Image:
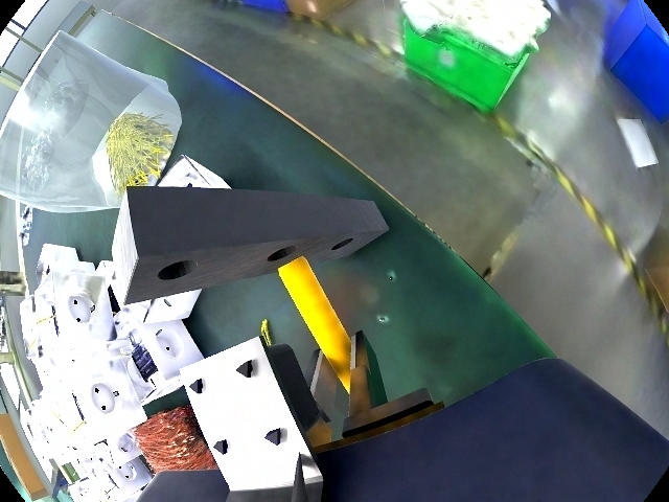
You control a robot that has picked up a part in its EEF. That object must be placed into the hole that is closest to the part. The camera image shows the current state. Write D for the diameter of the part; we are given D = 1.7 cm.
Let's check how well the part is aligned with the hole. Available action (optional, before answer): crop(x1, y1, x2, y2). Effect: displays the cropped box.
crop(220, 220, 370, 370)
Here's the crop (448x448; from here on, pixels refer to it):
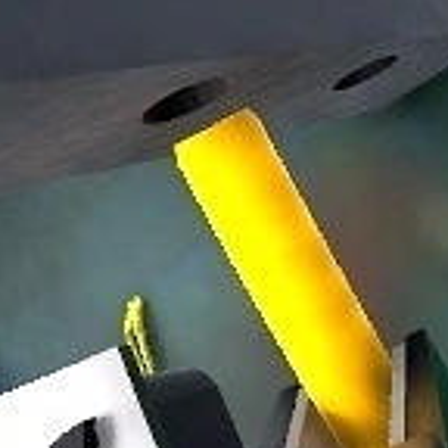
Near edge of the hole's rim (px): (179, 89)
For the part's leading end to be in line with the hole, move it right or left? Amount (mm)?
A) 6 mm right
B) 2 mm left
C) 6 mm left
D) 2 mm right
B
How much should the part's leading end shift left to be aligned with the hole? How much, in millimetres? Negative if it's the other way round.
2
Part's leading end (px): (210, 126)
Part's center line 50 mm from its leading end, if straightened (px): (329, 372)
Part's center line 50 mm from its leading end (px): (336, 354)
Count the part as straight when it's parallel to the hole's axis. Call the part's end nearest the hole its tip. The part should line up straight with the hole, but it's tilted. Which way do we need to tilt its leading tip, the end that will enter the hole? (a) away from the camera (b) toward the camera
a
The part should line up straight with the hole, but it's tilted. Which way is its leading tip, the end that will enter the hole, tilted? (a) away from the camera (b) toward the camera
b
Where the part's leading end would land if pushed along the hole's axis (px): (197, 96)
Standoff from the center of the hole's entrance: 6 mm
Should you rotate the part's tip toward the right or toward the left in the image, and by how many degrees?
Toward the right, 3°
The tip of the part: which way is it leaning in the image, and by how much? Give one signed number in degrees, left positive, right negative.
3°
